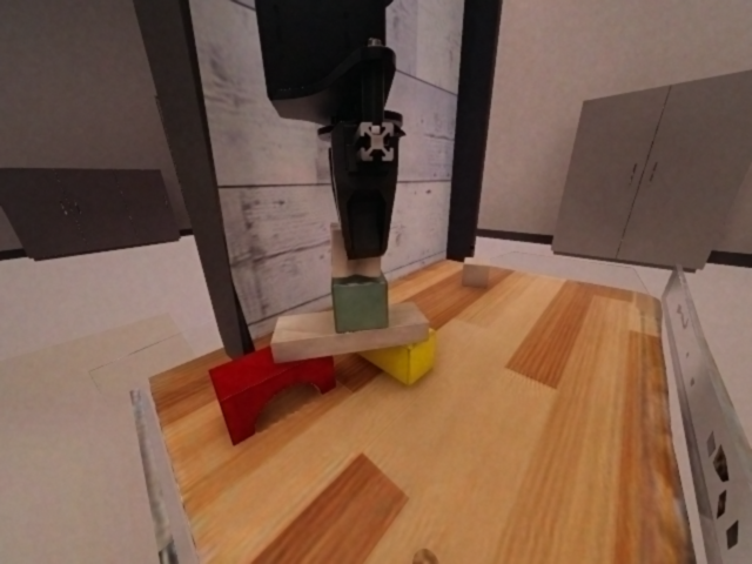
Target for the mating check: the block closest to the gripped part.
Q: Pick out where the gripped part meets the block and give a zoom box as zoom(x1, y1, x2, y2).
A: zoom(300, 200, 420, 320)
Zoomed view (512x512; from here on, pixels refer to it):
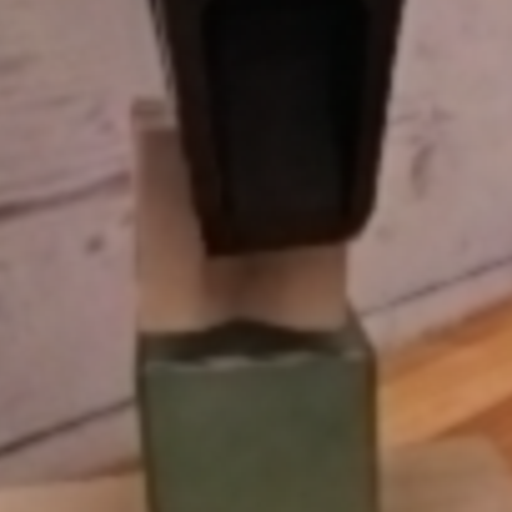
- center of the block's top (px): [248, 318]
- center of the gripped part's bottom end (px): [233, 302]
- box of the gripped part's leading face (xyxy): [134, 274, 346, 335]
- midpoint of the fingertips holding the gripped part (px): [270, 201]
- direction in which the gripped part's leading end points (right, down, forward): [-0.03, 0.94, 0.34]
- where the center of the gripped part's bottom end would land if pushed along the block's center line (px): [235, 325]
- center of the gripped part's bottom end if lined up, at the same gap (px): [247, 295]
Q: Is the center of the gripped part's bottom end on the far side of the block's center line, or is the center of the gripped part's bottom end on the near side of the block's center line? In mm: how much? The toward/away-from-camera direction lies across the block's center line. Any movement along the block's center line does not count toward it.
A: 2.5 mm to the near side
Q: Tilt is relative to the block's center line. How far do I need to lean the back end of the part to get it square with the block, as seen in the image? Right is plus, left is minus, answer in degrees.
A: -4°
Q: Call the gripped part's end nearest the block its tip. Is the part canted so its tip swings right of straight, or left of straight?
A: Left
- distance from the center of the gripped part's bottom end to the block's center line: 3.1 mm
